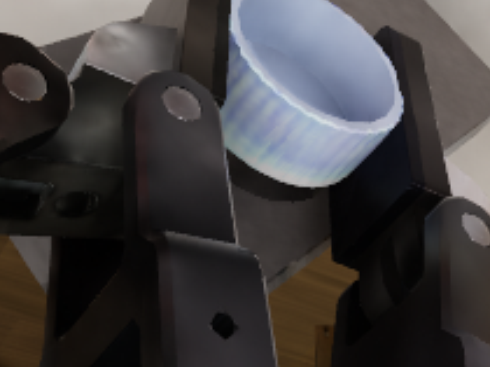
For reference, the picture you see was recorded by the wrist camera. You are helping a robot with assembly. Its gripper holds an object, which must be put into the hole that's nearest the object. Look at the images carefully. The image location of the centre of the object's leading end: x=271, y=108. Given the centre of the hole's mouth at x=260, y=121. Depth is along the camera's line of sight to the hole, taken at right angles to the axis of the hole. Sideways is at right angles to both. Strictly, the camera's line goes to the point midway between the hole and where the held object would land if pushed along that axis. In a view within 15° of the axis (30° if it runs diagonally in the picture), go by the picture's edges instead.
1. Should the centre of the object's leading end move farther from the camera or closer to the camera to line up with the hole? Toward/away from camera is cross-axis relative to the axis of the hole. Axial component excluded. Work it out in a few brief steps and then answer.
Leading end at x=271, y=108, hole at x=260, y=121
Gap along the axis ≈ 15.9 mm
Pushed straight in, it lands at x=227, y=163
Its miss has a component of 53.5 px closer to the camera
Scale that way ≈ 3.85 px/mm
Offset = 53.5 / 3.85 = 13.9 mm
So: farther
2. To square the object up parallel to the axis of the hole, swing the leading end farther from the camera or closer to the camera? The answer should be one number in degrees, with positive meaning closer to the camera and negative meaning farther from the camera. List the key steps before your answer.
Leading end at x=271, y=108
10 mm back along its center line: x=303, y=67
If it were straight, that would be at x=302, y=71
The difference has a component of 3.7 px farther from the camera
At about 3.84 px/mm, that's 3.7 / 3.84 = 1.0 mm
Its back end leans asin(1.0 / 10) = 6° that way, so its leading end points closer to the camera
So: -6
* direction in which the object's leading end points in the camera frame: [-0.51, 0.72, 0.47]
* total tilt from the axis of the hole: 6°
